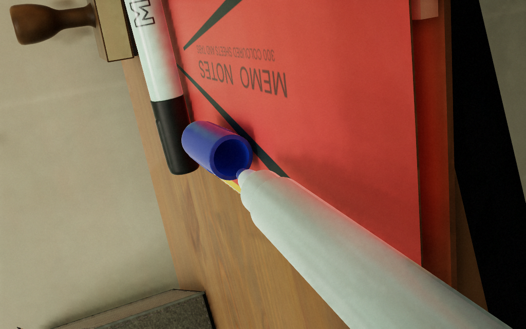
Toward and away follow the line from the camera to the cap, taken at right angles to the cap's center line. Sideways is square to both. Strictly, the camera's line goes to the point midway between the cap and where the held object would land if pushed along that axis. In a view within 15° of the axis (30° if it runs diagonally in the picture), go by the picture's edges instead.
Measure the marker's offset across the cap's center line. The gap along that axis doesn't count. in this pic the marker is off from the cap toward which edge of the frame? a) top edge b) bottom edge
b
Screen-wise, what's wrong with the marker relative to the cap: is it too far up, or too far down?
It's too far down on the screen.
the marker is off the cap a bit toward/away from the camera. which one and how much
toward, 1.9 mm
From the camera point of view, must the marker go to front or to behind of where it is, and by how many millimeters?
To behind, 1.9 mm
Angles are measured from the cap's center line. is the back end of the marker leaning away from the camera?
no
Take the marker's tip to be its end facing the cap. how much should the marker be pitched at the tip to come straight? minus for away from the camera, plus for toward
+3°
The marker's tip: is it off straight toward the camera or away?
Away, by 3°.
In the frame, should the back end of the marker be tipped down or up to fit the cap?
up
